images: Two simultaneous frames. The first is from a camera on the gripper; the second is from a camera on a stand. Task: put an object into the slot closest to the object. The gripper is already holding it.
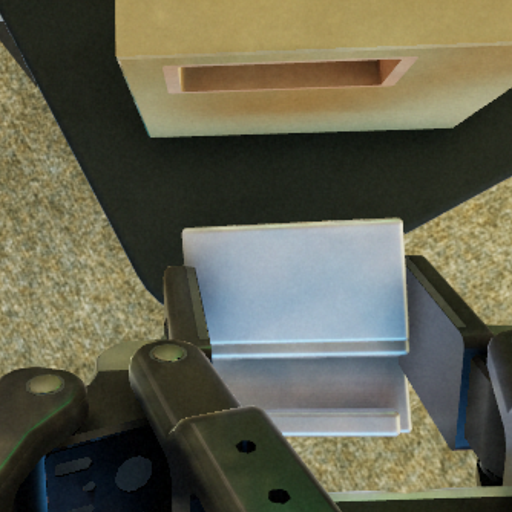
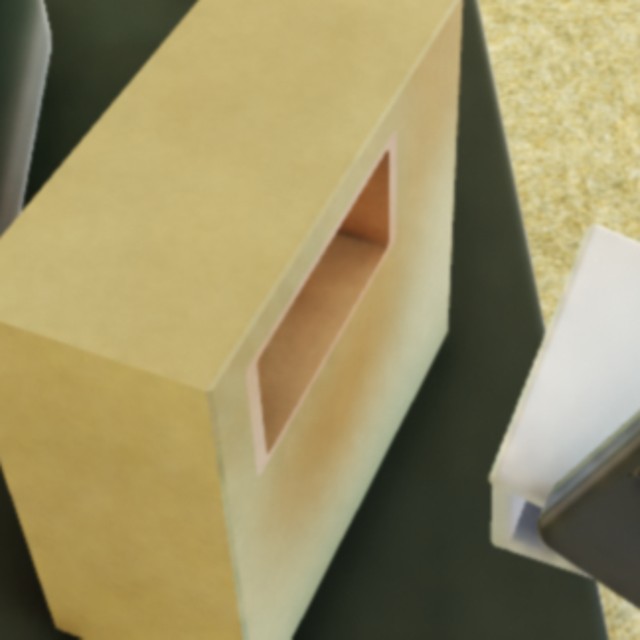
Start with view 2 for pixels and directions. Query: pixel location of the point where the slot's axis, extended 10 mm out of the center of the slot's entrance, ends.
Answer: [395, 317]
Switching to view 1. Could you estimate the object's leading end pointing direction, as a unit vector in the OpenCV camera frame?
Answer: [-0.03, -0.98, 0.17]
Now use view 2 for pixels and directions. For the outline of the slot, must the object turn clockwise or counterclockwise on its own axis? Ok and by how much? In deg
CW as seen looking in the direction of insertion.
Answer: clockwise, 7 degrees
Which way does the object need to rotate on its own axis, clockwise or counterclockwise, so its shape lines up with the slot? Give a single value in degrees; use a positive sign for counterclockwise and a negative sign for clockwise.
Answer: -7
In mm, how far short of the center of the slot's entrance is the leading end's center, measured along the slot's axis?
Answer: 31.0 mm
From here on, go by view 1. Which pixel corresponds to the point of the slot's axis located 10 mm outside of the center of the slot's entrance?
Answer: [286, 123]
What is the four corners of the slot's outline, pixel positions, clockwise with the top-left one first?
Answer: [177, 67], [402, 58], [380, 85], [181, 92]
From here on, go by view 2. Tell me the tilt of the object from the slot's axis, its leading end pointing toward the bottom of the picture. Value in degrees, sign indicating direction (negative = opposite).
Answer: 1
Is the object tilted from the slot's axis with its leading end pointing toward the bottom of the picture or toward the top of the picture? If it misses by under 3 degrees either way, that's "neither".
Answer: neither
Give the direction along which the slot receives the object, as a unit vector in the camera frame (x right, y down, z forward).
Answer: [-0.92, -0.28, 0.29]
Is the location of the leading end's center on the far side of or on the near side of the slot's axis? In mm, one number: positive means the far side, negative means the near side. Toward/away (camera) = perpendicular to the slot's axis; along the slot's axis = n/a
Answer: 3.2
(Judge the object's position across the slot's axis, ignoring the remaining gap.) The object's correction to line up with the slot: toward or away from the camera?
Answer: Toward
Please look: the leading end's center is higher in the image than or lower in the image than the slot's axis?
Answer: lower
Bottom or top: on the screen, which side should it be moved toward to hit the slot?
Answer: top
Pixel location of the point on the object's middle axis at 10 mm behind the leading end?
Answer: [609, 400]
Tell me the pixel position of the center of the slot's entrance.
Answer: [329, 297]
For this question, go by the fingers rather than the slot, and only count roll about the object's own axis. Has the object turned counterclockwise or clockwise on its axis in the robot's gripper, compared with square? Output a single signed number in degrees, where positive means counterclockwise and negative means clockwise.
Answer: 12
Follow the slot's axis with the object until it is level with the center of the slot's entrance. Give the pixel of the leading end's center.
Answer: [331, 314]
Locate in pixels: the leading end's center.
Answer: [538, 379]
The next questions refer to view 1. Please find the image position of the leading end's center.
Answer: [290, 226]
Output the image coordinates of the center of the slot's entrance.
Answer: [284, 76]
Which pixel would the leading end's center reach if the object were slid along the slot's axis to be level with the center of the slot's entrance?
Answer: [283, 81]
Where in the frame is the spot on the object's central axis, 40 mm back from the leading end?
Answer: [302, 426]
